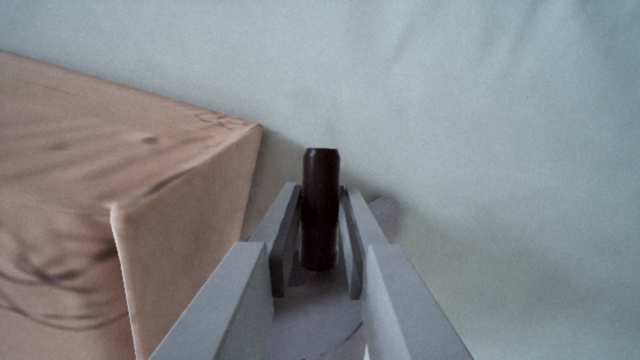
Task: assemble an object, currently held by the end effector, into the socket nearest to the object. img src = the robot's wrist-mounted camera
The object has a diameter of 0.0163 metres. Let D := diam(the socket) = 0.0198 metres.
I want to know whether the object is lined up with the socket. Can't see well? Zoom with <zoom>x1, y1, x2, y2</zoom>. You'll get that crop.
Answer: <zoom>190, 90, 390, 290</zoom>
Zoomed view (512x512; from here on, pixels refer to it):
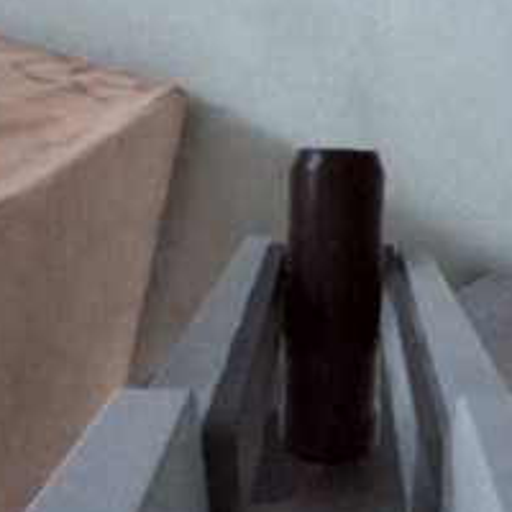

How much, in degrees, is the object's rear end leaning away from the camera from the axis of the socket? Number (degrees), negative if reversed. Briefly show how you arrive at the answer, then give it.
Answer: If it were straight, the object would be seen about 45° from end-on
It's seen about 58° from end-on
Its rear end leans 58 - 45 = 13° further from the camera, so its leading end points nearer to the camera
Answer: +13

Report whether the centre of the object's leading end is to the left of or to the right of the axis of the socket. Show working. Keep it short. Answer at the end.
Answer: Leading end at (329, 434), socket at (268, 452)
Gap along the axis ≈ 3.9 mm
Pushed straight in, it lands at (329, 451)
Its miss has a component of 60.3 px to the right
Scale that way ≈ 5.92 px/mm
Offset = 60.3 / 5.92 = 10.2 mm
Answer: Right

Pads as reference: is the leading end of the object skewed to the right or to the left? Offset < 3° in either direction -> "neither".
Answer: neither

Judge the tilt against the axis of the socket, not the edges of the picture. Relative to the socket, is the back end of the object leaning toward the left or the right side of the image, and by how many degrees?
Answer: Toward the right side, 2 degrees

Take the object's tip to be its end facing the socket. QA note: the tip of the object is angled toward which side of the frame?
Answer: Left

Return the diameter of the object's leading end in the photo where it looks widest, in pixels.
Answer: 99

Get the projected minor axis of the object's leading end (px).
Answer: 57

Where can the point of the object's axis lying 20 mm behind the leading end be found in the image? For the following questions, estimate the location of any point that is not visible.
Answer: (332, 319)

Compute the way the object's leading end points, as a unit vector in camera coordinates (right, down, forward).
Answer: [-0.03, 0.98, 0.18]

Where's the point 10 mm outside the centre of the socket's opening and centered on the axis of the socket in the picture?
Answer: (266, 405)

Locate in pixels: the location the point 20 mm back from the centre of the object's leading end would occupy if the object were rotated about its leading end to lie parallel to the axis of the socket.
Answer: (329, 332)

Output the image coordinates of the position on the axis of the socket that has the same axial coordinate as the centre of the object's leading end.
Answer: (267, 434)
